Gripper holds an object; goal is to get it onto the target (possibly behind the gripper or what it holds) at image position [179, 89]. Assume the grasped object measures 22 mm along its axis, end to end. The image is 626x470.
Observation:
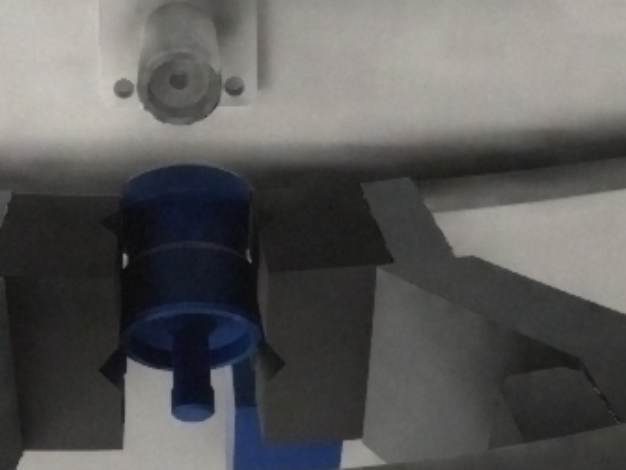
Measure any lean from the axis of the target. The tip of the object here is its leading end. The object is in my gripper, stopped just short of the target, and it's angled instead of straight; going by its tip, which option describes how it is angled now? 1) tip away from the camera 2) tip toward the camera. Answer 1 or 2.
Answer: 2
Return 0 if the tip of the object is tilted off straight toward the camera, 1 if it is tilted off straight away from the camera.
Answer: 0
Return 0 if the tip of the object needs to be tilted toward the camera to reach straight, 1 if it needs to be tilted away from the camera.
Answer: 1
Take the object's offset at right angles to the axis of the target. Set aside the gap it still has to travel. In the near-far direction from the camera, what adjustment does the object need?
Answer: Move it nearer the camera.
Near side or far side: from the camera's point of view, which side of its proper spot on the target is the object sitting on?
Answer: Far side
